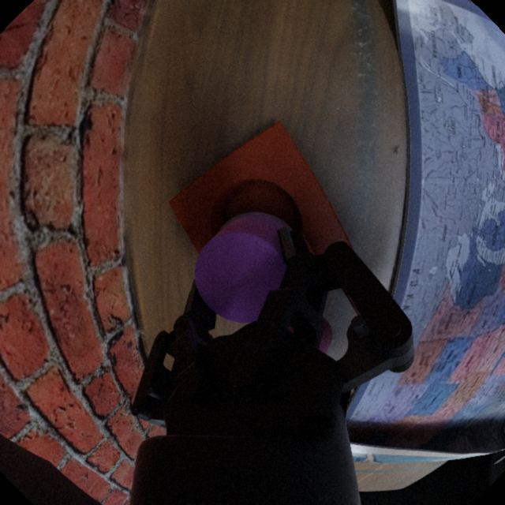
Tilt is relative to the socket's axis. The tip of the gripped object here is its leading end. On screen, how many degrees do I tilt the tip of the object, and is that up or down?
4°, up
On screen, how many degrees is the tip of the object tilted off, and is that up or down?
4°, down
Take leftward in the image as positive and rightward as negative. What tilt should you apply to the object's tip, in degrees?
-4°
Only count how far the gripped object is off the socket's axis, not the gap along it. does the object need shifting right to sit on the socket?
no
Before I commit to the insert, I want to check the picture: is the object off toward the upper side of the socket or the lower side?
It's off toward the lower side in the picture.
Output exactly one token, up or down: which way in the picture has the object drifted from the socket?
down
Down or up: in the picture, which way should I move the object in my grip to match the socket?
up
